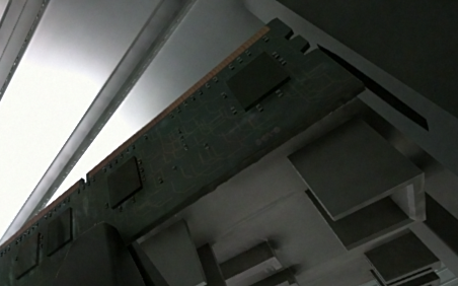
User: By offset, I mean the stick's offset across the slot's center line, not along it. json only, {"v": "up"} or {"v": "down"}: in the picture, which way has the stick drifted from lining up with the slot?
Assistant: {"v": "up"}
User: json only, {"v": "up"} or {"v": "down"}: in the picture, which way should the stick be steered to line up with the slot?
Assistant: {"v": "down"}
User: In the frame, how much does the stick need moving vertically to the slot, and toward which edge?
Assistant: 10 mm, toward the bottom edge
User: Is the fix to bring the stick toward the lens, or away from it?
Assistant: Away from the lens, 3 mm.
